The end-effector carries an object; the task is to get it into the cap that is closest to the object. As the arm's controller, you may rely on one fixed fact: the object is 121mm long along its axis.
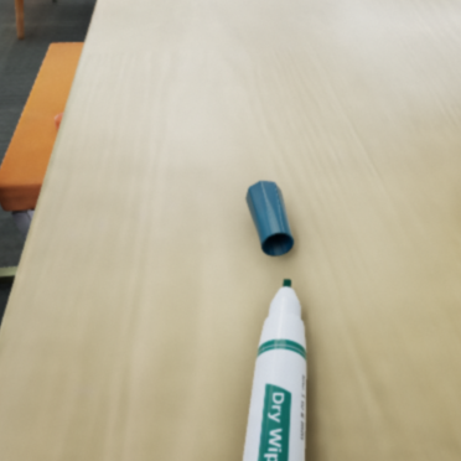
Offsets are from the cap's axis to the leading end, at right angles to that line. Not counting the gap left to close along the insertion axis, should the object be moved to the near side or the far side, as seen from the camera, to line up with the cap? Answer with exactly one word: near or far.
near
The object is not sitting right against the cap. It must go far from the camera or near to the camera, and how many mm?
Near to the camera, by 3.7 mm.
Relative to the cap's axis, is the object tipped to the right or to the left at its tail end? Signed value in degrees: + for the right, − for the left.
-14
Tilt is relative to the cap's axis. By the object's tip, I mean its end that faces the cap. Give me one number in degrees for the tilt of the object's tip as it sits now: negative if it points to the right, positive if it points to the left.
-14°
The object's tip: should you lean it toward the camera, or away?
toward
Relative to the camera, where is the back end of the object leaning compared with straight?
Toward the camera
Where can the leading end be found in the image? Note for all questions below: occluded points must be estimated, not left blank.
(287, 280)
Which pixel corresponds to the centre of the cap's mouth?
(277, 244)
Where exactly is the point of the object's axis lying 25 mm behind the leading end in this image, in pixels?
(283, 327)
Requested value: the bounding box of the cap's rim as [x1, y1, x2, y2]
[262, 233, 292, 255]
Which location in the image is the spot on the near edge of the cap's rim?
(274, 234)
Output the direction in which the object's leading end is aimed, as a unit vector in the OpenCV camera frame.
[0.02, -0.67, 0.74]
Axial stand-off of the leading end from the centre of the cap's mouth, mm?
17.7 mm
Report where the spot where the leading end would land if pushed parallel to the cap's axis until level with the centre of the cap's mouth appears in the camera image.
(278, 250)
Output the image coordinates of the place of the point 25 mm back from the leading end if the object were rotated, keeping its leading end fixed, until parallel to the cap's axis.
(301, 329)
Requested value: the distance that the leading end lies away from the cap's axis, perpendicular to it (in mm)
3.7
